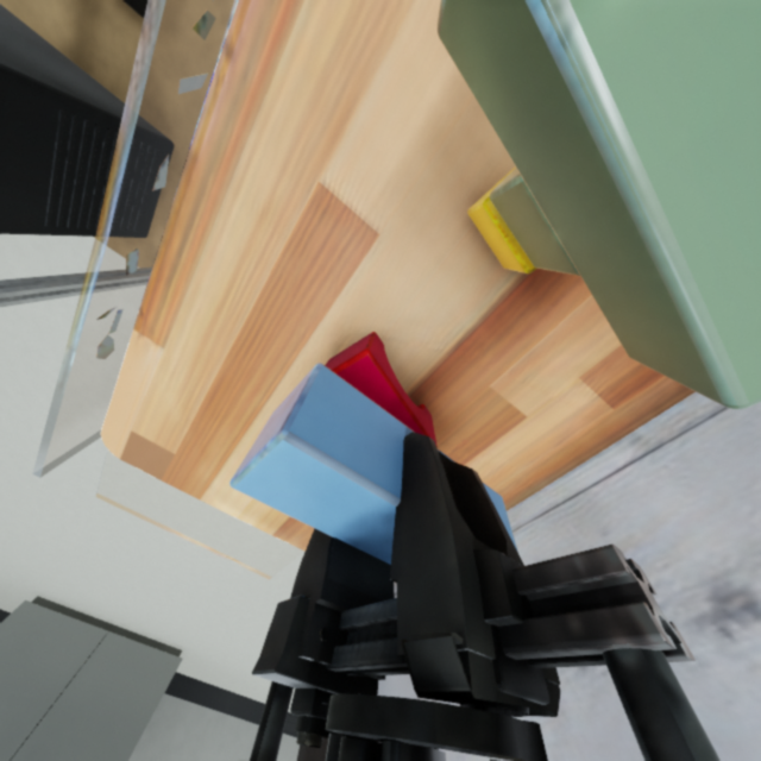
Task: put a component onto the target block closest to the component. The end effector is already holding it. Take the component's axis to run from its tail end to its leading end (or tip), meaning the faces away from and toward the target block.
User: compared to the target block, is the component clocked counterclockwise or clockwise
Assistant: counterclockwise

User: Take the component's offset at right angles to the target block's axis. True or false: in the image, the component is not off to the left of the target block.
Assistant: True

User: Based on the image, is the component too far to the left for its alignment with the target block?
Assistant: No

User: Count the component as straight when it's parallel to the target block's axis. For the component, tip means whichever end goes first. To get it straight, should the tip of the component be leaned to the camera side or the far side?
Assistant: Lean it 9° to the far side.

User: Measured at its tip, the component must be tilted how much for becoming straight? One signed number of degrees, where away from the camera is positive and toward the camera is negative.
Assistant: +9°

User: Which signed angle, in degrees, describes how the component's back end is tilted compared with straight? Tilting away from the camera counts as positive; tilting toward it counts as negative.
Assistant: +9°
